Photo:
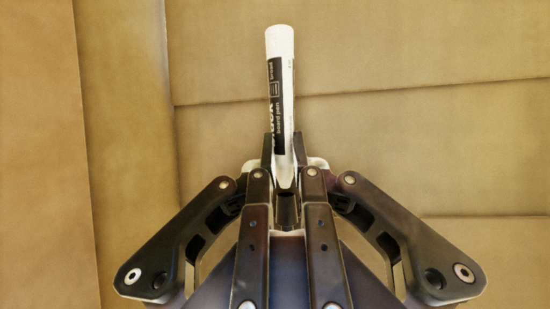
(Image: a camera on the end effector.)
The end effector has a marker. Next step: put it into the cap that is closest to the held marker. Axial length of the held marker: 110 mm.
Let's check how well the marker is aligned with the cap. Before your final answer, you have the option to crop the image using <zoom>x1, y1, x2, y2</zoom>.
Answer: <zoom>250, 120, 350, 220</zoom>
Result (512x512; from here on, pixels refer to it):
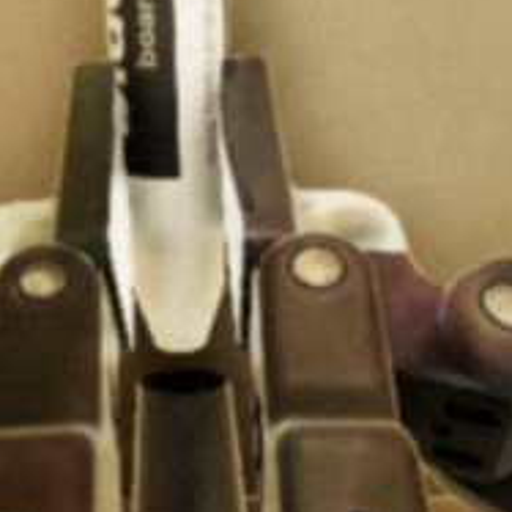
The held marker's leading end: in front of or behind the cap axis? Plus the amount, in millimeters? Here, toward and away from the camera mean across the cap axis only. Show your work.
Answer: Leading end at [180, 340], cap at [183, 382]
Gap along the axis ≈ 7.6 mm
Pushed straight in, it lands at [182, 389]
Its miss has a component of 6.2 px toward the viewer
Scale that way ≈ 1.72 px/mm
Offset = 6.2 / 1.72 = 3.6 mm
Final answer: in front, 3.6 mm
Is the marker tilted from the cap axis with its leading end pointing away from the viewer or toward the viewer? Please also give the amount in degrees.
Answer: away, 12°
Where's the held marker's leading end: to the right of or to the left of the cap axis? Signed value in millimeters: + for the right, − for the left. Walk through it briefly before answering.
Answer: Leading end at [180, 340], cap at [183, 382]
Gap along the axis ≈ 7.6 mm
Pushed straight in, it lands at [182, 389]
Its miss has a component of 1.5 px to the left
Scale that way ≈ 6.26 px/mm
Offset = 1.5 / 6.26 = 0.2 mm
Final answer: -0.2
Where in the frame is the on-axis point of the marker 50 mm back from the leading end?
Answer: [168, 18]
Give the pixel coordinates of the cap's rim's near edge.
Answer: [184, 395]
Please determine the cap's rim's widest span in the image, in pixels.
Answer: 88 px
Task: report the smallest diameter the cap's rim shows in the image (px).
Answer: 24 px
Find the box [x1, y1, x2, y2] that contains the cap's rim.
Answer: [139, 371, 227, 395]
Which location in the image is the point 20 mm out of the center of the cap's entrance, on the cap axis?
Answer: [178, 259]
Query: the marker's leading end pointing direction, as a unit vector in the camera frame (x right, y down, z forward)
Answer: [0.05, 0.97, 0.25]
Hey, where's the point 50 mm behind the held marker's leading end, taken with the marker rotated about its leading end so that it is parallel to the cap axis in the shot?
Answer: [167, 20]
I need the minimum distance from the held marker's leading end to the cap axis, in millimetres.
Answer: 3.6 mm
